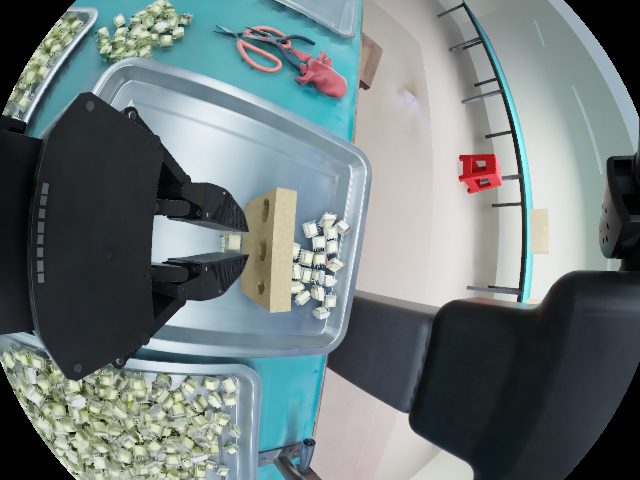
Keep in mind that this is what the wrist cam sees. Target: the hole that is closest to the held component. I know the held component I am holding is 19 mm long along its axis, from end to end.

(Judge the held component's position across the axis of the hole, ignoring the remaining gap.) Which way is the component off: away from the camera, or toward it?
away

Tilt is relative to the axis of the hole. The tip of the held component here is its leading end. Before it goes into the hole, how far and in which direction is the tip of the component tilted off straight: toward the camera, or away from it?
8° away from the camera

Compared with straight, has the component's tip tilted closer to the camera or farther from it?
Farther from the camera.

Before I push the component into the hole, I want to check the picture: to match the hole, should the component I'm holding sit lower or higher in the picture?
lower
